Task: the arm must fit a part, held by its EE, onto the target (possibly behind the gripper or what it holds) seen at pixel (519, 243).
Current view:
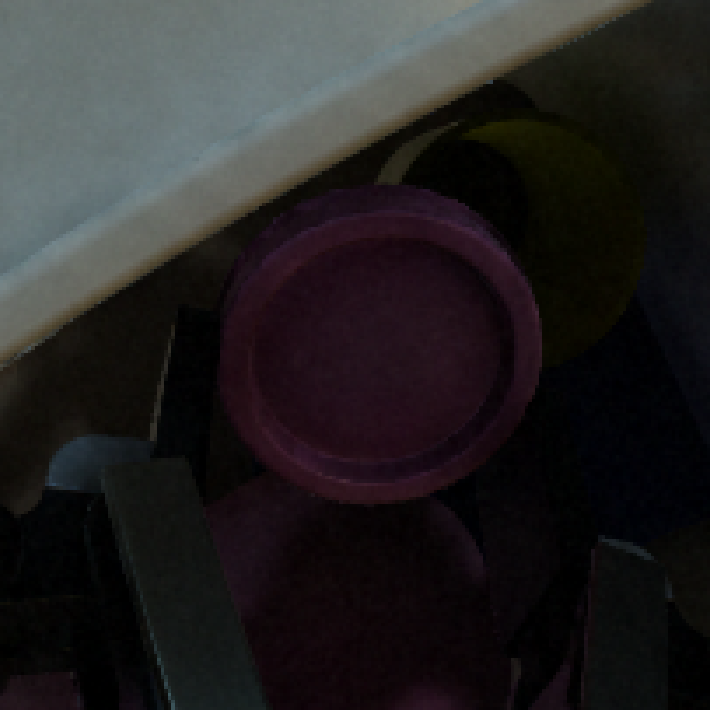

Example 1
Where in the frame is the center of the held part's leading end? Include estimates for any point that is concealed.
(374, 340)
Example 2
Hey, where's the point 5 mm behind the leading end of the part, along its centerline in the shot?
(379, 354)
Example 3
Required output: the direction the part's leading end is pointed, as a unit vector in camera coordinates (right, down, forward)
[-0.16, -0.48, 0.86]
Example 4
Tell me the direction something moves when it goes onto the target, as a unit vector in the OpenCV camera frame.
[-0.16, -0.30, 0.94]
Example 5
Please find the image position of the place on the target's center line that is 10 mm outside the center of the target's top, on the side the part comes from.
(536, 251)
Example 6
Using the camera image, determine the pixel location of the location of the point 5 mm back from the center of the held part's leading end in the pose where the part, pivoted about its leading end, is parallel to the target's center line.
(379, 347)
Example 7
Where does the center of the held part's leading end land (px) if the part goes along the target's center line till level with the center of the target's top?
(363, 321)
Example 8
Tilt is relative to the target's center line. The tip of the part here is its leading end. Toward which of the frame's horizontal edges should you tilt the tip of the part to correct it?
Toward the bottom edge
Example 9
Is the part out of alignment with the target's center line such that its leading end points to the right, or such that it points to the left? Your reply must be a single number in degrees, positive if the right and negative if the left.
0
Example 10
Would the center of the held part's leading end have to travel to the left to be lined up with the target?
No
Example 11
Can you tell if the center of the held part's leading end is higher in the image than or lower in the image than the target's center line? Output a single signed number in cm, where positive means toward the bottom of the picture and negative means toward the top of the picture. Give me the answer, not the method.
1.2
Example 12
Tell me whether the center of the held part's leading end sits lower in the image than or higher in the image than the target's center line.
Lower
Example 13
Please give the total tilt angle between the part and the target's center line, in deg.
12°
